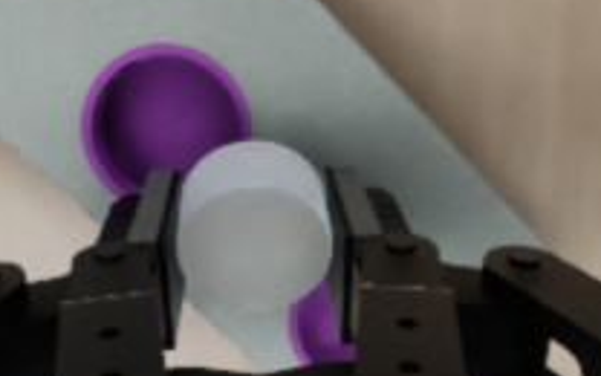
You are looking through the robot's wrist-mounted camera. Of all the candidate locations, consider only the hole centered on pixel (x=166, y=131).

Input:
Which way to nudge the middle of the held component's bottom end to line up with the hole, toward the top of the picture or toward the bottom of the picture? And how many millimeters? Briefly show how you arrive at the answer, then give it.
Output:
Leading end at (253, 206), hole at (166, 131)
Gap along the axis ≈ 8.8 mm
Pushed straight in, it lands at (253, 198)
Its miss has a component of 67.2 px toward the bottom of the picture
Scale that way ≈ 4.55 px/mm
Offset = 67.2 / 4.55 = 14.8 mm
=> Up, 14.8 mm
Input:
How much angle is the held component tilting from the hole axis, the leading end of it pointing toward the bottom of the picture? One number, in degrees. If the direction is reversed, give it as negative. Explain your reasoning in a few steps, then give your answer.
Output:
Leading end at (253, 206)
10 mm back along its center line: (254, 231)
If it were straight, that would be at (253, 216)
The difference has a component of 15.9 px toward the bottom of the picture
At about 4.9 px/mm, that's 15.9 / 4.9 = 3.2 mm
Its tail end leans asin(3.2 / 10) = 19° that way, so its leading end points toward the top of the picture
=> -19
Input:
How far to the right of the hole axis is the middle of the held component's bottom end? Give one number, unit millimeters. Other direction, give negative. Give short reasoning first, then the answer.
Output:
Leading end at (253, 206), hole at (166, 131)
Gap along the axis ≈ 8.8 mm
Pushed straight in, it lands at (253, 198)
Its miss has a component of 84.8 px to the right
Scale that way ≈ 4.57 px/mm
Offset = 84.8 / 4.57 = 18.6 mm
=> 18.6
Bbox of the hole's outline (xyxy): [91, 54, 241, 205]
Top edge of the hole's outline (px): (163, 54)
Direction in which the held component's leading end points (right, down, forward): [-0.04, -0.57, 0.82]
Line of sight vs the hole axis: 8 deg
